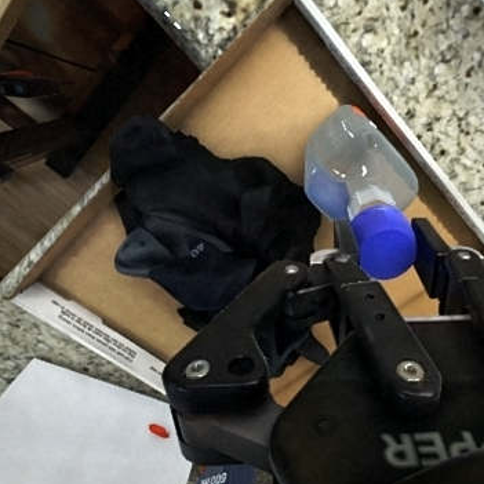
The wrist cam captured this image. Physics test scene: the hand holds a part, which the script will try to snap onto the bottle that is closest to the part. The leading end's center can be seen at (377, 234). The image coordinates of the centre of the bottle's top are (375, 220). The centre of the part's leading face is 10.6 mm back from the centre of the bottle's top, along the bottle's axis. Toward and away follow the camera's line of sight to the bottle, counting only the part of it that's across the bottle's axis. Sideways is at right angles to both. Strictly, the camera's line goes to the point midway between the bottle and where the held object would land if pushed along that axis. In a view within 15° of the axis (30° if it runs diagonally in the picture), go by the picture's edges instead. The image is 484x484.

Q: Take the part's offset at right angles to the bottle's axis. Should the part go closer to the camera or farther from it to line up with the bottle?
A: Closer
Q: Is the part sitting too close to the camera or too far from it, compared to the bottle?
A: Too far
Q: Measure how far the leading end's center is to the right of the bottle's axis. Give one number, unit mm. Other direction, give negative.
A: -2
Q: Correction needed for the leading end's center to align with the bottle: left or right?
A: Right
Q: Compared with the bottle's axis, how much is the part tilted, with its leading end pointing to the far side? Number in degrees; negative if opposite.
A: +1
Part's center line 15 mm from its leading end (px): (384, 248)
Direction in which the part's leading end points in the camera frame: [-0.04, -0.40, 0.91]
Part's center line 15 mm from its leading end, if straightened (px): (383, 249)
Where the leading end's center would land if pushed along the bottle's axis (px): (374, 225)
